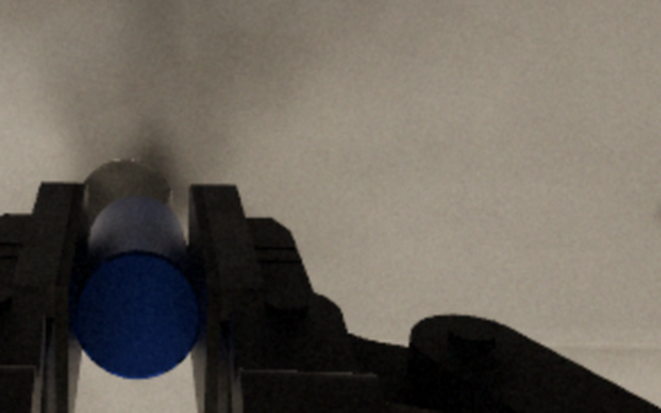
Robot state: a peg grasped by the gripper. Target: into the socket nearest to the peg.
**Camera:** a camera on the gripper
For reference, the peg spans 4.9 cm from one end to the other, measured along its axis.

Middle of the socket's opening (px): (125,206)
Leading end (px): (137,242)
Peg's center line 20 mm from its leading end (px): (137,267)
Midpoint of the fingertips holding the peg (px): (136,265)
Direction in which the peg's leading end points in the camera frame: [0.00, -0.01, 1.00]
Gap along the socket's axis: 0.0078 m
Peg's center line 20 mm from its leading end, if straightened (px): (136,284)
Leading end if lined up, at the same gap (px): (124,219)
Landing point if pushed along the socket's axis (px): (137,228)
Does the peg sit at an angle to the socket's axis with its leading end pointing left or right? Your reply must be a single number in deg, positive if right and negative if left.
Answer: 0
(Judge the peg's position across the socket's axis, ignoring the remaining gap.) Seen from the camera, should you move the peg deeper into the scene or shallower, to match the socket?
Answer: Shallower
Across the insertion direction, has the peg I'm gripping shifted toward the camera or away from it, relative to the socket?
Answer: It has shifted away from the camera.
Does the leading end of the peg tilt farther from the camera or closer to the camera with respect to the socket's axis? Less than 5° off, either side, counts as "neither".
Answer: Farther
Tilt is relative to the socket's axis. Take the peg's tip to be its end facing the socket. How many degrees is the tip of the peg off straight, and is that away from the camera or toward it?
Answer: 8°, away from the camera
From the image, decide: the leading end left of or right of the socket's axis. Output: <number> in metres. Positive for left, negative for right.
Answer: -0.0022
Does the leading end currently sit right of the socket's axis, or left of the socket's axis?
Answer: Right
